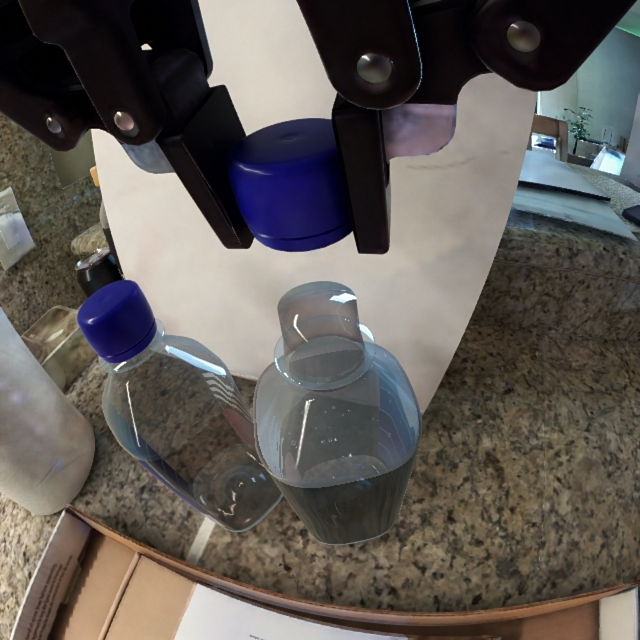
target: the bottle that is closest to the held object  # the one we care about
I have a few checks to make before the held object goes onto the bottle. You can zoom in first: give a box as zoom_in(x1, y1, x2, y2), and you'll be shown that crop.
zoom_in(140, 60, 440, 360)
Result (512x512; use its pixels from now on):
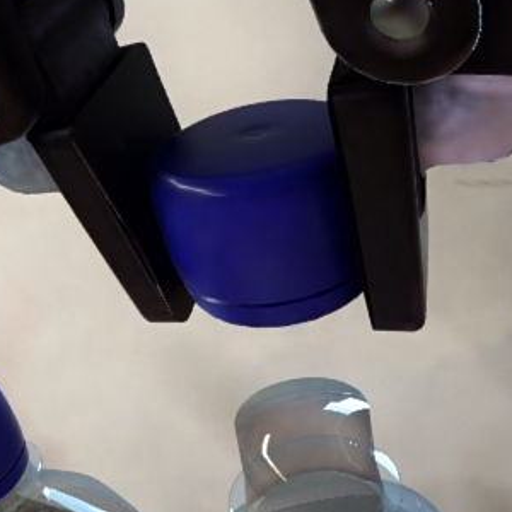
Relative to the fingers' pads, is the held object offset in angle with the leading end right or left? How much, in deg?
0°
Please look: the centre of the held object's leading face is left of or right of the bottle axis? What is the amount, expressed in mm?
1.0 mm right
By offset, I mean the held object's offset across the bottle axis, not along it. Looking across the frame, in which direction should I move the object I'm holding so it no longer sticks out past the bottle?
To the left.
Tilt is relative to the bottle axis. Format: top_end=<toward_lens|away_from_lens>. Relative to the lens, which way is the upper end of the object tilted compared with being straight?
top_end=toward_lens
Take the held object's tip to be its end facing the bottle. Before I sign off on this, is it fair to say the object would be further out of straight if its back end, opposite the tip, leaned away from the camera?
No
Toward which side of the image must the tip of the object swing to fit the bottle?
Left
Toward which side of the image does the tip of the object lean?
Right
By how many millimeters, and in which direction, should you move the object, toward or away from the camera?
2.6 mm toward the camera
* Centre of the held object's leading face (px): [284, 266]
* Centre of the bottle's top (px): [301, 413]
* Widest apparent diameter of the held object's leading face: 193 px
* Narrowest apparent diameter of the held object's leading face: 111 px
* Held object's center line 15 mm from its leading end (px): [265, 177]
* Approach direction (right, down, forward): [0.12, 0.77, 0.63]
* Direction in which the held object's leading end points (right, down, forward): [0.14, 0.57, 0.81]
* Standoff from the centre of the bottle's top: 25.0 mm
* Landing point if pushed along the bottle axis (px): [305, 403]
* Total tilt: 15°
